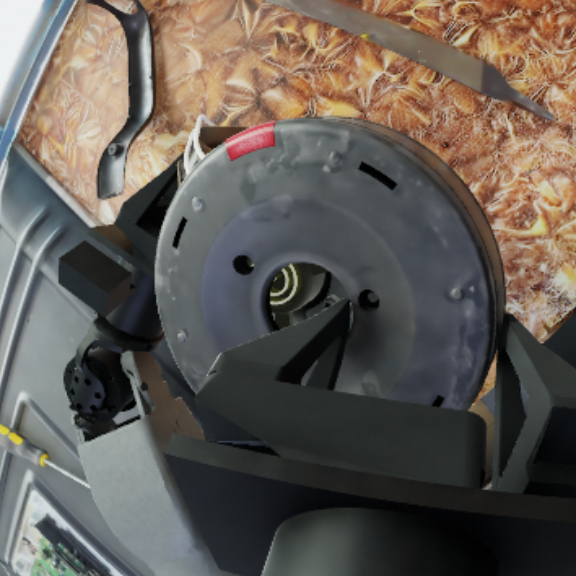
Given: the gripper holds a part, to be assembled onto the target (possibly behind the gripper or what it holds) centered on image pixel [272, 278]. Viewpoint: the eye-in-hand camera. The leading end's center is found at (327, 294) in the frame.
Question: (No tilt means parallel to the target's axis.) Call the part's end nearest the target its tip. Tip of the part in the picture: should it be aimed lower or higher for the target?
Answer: lower
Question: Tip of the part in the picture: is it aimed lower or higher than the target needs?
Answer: higher
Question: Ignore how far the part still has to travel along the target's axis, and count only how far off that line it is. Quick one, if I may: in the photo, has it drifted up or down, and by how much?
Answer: Down, 3.1 mm
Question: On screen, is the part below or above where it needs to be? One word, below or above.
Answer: below
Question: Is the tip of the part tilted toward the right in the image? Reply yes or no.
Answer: yes
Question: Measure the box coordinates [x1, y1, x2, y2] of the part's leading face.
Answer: [187, 115, 505, 445]
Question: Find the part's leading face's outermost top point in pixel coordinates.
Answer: (322, 116)
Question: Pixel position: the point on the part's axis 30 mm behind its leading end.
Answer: (297, 316)
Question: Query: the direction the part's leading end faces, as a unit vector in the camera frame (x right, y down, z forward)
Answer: [0.33, -0.34, 0.88]
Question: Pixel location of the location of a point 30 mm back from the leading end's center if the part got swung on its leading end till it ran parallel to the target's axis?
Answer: (302, 314)
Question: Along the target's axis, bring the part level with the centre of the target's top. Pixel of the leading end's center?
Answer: (334, 289)
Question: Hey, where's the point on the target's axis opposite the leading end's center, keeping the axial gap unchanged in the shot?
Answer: (263, 283)
